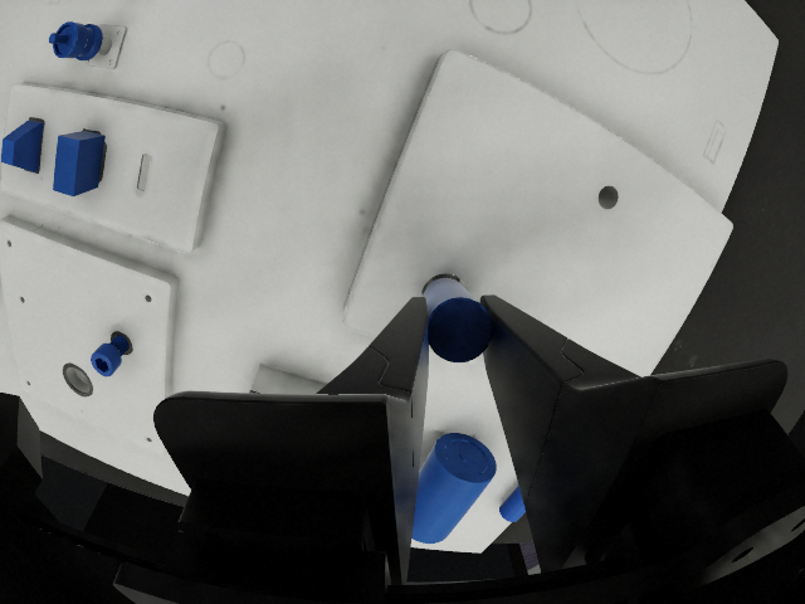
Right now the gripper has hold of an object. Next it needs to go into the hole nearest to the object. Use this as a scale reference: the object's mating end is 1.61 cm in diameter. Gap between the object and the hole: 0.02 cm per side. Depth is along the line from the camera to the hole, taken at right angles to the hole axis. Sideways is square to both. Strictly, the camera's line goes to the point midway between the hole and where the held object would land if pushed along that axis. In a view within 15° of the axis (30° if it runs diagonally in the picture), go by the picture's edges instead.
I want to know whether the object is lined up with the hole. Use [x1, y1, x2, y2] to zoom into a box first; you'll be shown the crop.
[340, 220, 600, 480]
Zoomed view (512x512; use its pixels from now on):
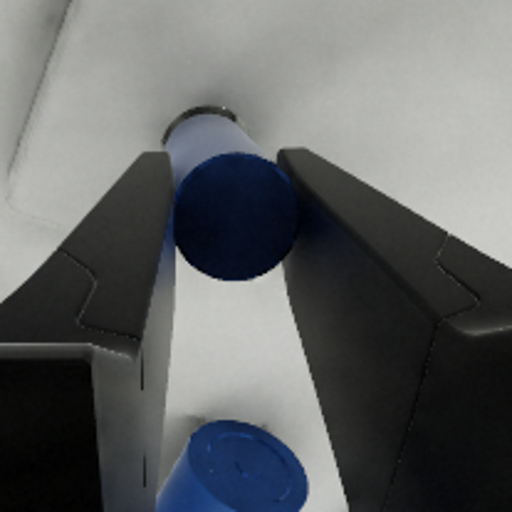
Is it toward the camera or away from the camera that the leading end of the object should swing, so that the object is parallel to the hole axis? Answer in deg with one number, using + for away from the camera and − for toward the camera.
-17.7
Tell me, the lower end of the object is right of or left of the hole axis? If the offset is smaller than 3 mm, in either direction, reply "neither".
neither
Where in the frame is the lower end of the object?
(207, 157)
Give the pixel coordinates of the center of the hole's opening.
(206, 148)
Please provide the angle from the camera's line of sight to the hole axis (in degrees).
26.6 deg
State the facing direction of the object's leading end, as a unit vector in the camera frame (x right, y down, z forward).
[0.02, -0.15, 0.99]
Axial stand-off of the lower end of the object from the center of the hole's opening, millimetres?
3.2 mm
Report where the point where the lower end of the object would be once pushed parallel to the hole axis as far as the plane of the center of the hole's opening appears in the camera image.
(204, 149)
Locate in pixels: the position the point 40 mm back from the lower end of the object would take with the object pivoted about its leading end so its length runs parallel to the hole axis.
(251, 282)
